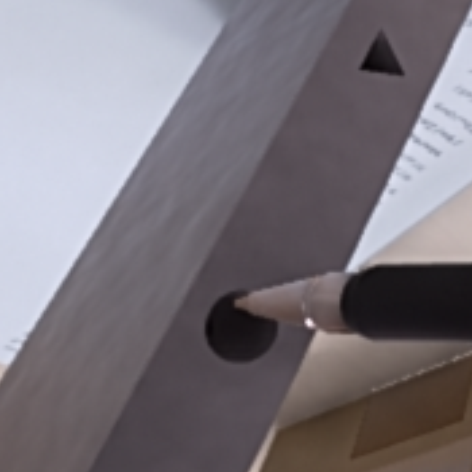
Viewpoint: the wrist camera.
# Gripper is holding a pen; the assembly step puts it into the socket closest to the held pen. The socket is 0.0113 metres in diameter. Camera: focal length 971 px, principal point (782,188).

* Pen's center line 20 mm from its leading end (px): (351,303)
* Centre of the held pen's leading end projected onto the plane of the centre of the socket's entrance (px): (195,305)
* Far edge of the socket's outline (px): (278,324)

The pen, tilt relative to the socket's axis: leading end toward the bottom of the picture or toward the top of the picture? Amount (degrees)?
1° up

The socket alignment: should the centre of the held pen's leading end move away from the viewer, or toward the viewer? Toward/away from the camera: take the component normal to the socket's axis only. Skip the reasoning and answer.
Away

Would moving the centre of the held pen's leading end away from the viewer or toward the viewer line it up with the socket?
Away

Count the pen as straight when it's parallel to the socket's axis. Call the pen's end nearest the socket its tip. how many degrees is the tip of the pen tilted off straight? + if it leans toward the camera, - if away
+14°

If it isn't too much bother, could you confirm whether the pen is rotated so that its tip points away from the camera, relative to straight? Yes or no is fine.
No
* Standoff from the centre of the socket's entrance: 10.9 mm
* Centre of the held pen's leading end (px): (236,303)
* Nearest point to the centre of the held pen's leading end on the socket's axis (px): (284,325)
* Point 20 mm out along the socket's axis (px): (321,324)
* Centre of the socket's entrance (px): (243,326)
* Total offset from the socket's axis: 7.8 mm
